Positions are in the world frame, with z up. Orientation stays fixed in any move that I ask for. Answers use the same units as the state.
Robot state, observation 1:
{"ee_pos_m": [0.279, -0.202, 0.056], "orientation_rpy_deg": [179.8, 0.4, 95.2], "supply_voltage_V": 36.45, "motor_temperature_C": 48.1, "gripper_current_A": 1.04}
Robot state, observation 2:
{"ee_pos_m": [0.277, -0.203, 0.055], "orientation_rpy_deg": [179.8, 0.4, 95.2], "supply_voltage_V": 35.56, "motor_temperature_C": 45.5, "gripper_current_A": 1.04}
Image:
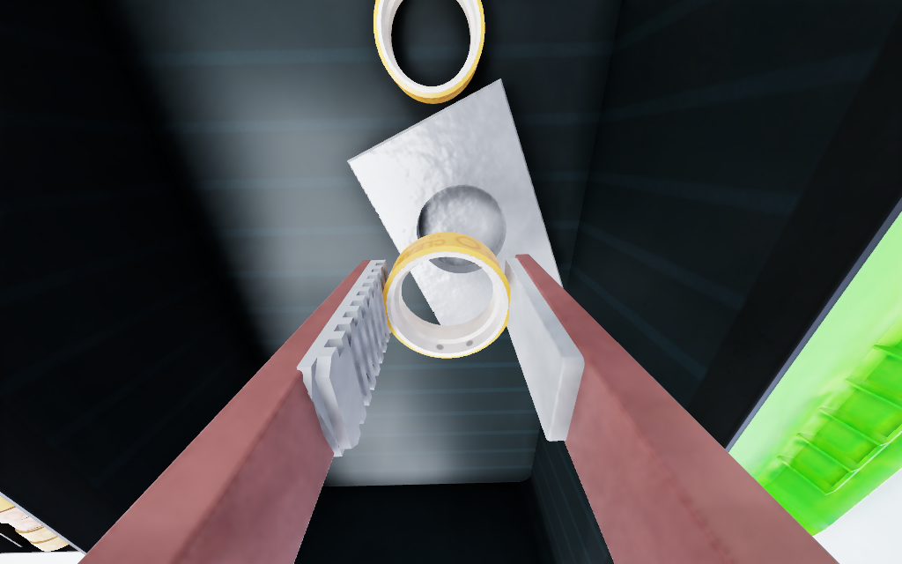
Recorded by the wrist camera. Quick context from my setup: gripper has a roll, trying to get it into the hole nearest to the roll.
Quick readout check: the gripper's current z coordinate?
0.055
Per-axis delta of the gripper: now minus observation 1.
[-0.002, -0.001, -0.001]
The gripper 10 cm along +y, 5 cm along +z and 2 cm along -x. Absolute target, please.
[0.257, -0.103, 0.105]
